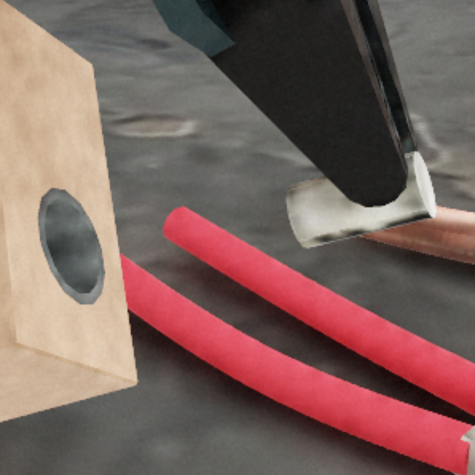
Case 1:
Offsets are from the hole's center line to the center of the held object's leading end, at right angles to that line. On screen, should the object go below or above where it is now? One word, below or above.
above
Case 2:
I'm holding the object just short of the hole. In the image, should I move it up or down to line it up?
up
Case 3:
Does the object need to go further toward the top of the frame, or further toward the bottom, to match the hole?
Further toward the top
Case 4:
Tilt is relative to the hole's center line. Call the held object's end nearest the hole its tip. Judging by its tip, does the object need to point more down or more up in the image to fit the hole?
down
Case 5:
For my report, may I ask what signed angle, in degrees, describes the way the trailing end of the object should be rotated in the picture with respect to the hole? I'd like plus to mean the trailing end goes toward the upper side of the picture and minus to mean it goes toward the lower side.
+3°
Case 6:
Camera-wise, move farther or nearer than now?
Nearer
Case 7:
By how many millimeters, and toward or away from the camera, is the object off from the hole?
4 mm away from the camera.
